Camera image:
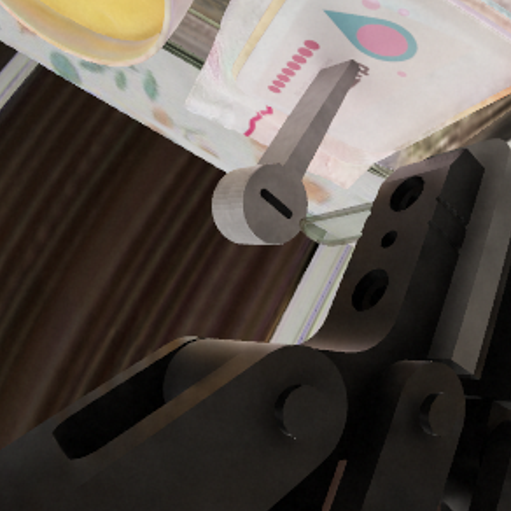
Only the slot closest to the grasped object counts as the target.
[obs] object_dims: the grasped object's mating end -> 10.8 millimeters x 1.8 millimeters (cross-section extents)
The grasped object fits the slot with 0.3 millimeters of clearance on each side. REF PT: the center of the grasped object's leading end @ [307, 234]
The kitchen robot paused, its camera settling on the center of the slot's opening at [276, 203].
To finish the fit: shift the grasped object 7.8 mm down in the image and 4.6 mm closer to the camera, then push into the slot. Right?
No. That move goes the wrong way. Swing the grasped object's tail end 8 degrees down in the image and 2 degrees farther from the camera, pivoting on its leading end. Move the grasped object 7.8 mm up in the image and 4.6 mm closer to the camera. Then slide it straight in.

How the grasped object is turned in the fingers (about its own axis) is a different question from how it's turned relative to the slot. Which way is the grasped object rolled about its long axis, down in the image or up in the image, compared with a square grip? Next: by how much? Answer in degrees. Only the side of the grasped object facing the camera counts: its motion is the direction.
2 degrees up

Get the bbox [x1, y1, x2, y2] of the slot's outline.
[258, 186, 293, 220]

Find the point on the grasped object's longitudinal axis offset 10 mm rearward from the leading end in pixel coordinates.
[332, 228]

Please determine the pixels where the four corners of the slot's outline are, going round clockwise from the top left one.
[263, 186], [293, 212], [289, 220], [258, 194]

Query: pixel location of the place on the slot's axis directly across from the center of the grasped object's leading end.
[291, 202]

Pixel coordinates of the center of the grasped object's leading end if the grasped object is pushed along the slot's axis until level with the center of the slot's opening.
[292, 234]
